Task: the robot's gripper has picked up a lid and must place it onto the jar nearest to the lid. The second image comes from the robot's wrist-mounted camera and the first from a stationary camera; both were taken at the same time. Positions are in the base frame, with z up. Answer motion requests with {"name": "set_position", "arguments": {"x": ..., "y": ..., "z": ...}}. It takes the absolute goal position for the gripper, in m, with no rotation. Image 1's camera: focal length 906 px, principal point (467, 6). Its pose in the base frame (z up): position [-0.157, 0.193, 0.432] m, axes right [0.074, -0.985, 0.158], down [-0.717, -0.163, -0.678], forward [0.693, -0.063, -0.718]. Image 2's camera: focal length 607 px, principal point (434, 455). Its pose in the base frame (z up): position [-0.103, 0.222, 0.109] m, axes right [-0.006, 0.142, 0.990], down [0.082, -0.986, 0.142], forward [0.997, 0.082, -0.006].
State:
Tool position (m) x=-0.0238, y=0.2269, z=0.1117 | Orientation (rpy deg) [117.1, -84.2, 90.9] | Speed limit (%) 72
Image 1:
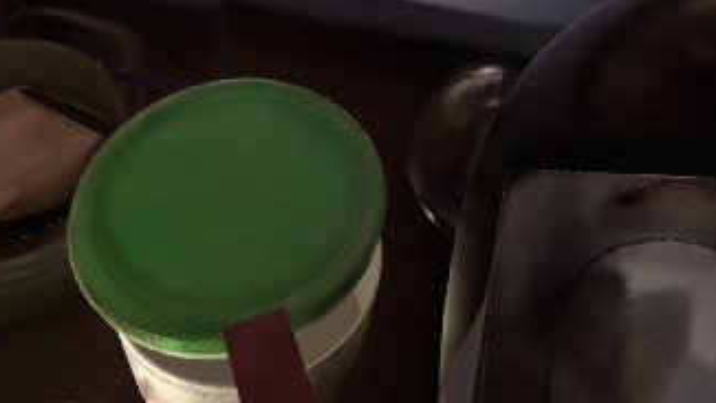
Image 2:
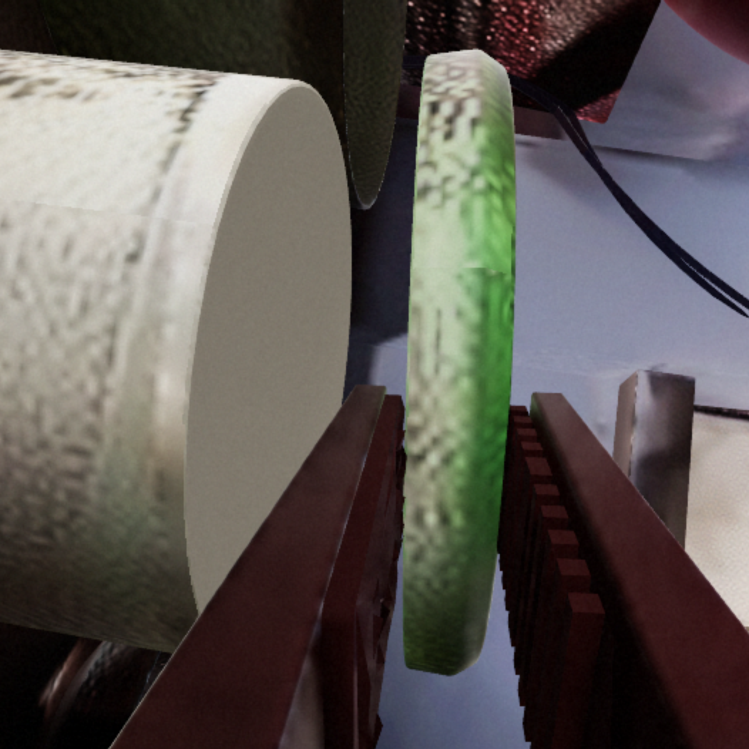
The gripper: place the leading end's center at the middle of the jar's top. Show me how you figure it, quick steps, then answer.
Now at x=-0.0238, y=0.2269, z=0.1117
Move by x=-0.0038, y=-0.0060, z=-0.0246
x: -0.0238 - 0.0038 = -0.0276
y: 0.2269 - 0.0060 = 0.2209
z: 0.1117 - 0.0246 = 0.0871
Answer: {"name": "set_position", "arguments": {"x": -0.0276, "y": 0.2209, "z": 0.0871}}
